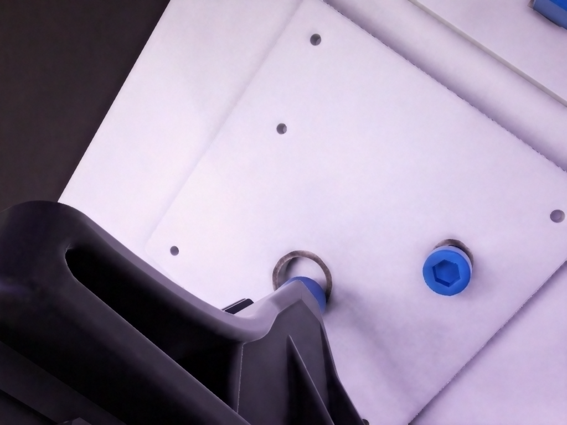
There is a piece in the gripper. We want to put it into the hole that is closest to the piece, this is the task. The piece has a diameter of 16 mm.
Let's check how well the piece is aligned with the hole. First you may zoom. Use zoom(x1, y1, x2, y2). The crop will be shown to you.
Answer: zoom(240, 260, 380, 400)
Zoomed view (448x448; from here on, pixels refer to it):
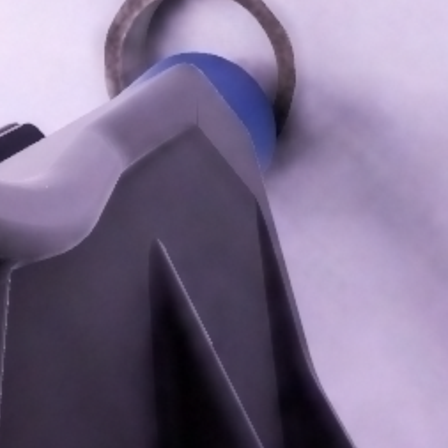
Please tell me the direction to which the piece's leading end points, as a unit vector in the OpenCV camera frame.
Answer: [0.30, -0.12, 0.95]
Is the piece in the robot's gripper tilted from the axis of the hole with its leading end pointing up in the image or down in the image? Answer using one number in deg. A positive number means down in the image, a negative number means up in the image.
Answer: -1
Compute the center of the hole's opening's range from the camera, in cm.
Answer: 18.1 cm
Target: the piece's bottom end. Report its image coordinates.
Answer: (201, 126)
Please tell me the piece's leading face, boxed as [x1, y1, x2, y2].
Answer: [128, 51, 276, 200]
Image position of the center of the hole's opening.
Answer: (197, 71)
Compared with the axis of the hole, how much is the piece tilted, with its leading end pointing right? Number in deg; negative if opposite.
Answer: -3
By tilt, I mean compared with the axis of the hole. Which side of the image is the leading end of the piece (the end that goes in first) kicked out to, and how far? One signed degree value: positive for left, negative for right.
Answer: 3°
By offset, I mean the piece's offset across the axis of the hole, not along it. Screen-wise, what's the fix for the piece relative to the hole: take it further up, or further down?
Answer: Take it further up on the screen.
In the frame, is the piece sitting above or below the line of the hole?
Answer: Below
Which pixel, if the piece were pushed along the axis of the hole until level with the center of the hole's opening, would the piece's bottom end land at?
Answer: (210, 119)
